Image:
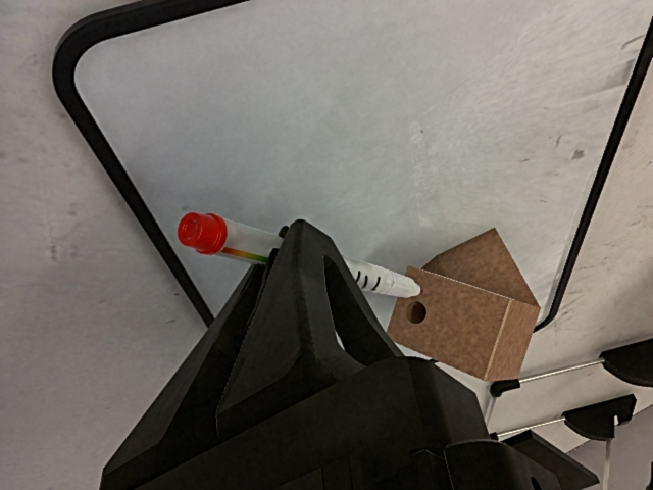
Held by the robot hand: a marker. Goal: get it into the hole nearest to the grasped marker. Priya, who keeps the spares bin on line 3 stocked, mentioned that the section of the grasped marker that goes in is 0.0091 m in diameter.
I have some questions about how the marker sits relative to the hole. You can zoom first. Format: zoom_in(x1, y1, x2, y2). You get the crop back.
zoom_in(370, 260, 480, 370)
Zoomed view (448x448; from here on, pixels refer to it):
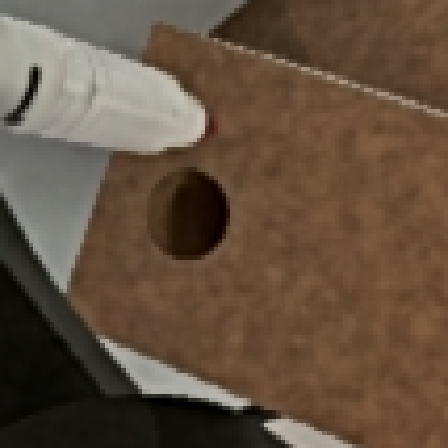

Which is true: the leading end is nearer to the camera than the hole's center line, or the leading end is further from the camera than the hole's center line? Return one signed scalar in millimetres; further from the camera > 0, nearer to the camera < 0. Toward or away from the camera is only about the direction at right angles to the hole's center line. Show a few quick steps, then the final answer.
Leading end at x=210, y=128, hole at x=187, y=214
Gap along the axis ≈ 12.8 mm
Pushed straight in, it lands at x=262, y=140
Its miss has a component of 60.2 px nearer to the camera
Scale that way ≈ 8.81 px/mm
Offset = 60.2 / 8.81 = 6.8 mm
So: -6.8

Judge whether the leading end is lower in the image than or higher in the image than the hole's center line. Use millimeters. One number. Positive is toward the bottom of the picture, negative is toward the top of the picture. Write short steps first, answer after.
Leading end at x=210, y=128, hole at x=187, y=214
Gap along the axis ≈ 12.8 mm
Pushed straight in, it lands at x=262, y=140
Its miss has a component of 87.2 px toward the top of the picture
Scale that way ≈ 9.55 px/mm
Offset = 87.2 / 9.55 = 9.1 mm
So: -9.1

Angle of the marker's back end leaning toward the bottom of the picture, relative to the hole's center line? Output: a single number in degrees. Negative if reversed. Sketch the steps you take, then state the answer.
Leading end at x=210, y=128
30 mm back along its center line: x=74, y=91
If it were straight, that would be at x=69, y=94
The difference has a component of 3.9 px toward the top of the picture
At about 11.18 px/mm, that's 3.9 / 11.18 = 0.3 mm
Its back end leans asin(0.3 / 30) = 1° that way, so its leading end points toward the bottom of the picture
So: -1

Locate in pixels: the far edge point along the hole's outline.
x=146, y=206

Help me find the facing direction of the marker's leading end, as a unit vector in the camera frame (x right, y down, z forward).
[0.54, 0.18, 0.82]

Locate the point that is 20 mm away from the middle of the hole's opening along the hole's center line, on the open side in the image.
x=100, y=200

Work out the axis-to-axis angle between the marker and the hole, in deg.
1°

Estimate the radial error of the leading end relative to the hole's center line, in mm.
11.4 mm
